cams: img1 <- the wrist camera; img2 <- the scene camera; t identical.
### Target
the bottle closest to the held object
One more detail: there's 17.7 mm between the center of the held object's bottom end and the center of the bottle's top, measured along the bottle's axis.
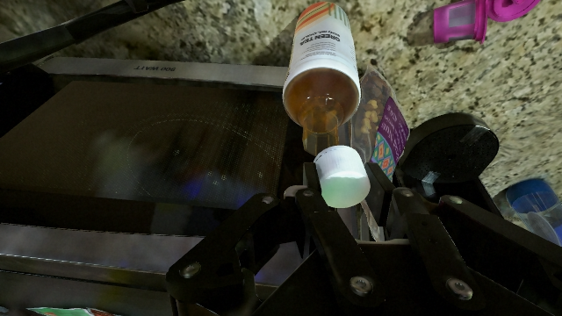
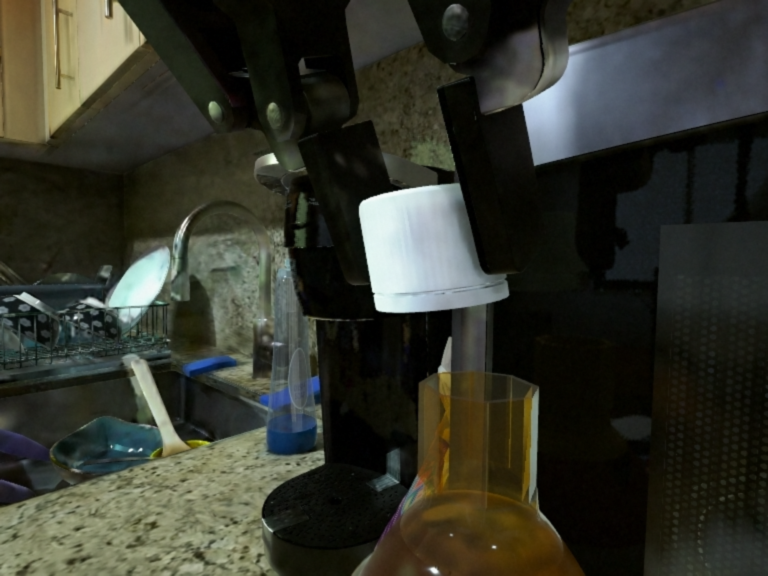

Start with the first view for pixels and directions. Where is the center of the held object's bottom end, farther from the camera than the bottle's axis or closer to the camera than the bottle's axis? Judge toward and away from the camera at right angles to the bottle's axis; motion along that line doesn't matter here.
farther
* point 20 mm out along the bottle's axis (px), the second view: (479, 293)
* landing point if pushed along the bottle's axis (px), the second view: (440, 376)
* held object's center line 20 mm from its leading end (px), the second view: (431, 215)
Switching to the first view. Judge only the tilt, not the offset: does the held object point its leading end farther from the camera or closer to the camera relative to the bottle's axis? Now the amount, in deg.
farther, 5.4 degrees
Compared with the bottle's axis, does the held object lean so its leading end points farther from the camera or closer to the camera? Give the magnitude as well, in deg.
farther, 5.4 degrees
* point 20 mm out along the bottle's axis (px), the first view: (320, 165)
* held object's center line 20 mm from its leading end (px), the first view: (340, 186)
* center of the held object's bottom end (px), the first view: (336, 164)
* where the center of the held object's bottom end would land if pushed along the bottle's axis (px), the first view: (335, 145)
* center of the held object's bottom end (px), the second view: (441, 301)
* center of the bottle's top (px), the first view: (320, 143)
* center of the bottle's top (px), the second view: (478, 384)
